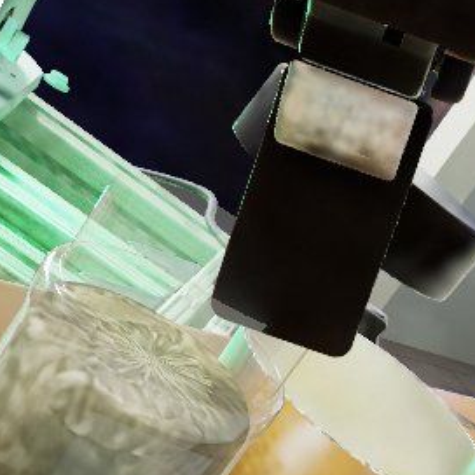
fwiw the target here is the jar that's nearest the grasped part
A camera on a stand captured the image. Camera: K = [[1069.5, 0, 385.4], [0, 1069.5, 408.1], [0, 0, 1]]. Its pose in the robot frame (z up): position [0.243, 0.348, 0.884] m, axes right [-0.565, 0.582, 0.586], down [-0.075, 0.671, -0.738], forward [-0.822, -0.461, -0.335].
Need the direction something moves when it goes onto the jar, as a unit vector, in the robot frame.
[0.00, 0.00, -1.00]
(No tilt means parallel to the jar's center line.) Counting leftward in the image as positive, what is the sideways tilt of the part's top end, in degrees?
-3°
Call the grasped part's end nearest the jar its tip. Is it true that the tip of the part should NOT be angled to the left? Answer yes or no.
yes
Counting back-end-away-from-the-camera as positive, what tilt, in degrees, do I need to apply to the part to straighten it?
-5 degrees
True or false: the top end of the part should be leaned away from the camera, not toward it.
False
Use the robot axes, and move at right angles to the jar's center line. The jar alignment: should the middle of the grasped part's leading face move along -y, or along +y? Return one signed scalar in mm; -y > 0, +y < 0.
1
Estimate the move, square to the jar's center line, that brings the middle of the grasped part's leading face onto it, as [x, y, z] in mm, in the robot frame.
[18.0, -0.6, 0.0]
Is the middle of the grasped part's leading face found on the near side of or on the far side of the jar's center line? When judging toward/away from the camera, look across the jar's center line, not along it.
far side
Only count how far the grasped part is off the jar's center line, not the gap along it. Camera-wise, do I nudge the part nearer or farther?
nearer
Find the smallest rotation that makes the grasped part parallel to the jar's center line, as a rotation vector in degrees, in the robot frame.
[0, 6, 0]
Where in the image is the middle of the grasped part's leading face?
(341, 213)
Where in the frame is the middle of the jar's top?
(175, 322)
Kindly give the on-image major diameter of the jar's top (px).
278 px
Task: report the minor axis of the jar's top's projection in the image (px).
106 px
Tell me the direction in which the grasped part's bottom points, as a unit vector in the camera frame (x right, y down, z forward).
[-0.63, 0.73, 0.25]
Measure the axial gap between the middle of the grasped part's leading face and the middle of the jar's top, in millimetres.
27 mm
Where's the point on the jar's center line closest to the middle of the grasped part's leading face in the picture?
(268, 184)
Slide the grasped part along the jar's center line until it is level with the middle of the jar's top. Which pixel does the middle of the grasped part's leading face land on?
(251, 338)
